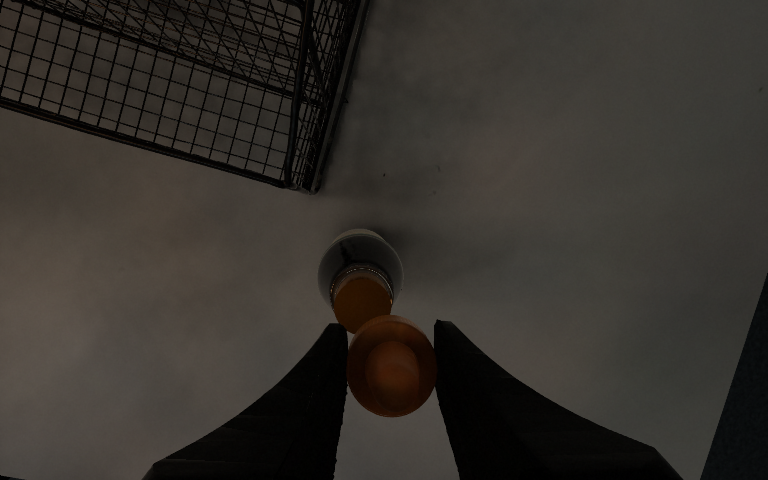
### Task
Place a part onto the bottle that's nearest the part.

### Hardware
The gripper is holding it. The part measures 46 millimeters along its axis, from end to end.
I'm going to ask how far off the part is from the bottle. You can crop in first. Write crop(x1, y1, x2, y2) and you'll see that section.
crop(220, 140, 560, 480)
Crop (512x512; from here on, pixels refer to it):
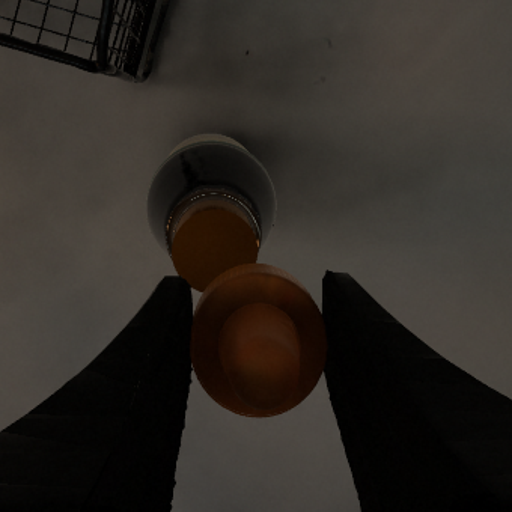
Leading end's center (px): (255, 327)
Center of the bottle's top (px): (215, 252)
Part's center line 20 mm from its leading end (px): (259, 344)
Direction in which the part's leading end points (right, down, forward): [-0.02, 0.16, 0.99]
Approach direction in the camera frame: [-0.08, -0.08, 0.99]
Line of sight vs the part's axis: 10°
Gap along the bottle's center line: 23 mm
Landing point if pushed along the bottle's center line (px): (247, 293)
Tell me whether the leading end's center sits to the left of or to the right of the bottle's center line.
Right
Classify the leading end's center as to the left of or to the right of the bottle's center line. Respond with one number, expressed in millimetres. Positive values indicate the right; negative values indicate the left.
+7
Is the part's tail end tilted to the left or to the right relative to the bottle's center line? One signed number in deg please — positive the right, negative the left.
-1
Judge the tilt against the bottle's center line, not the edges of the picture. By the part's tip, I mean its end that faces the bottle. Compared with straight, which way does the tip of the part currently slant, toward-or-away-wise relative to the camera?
Away from the camera
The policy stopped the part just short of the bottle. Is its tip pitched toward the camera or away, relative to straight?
Its tip is pitched away from the camera.
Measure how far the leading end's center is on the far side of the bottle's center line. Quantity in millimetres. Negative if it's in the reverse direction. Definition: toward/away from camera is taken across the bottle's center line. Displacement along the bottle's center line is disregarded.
+14
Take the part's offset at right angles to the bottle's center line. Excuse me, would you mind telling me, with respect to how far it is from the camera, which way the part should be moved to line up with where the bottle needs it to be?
Nearer the camera
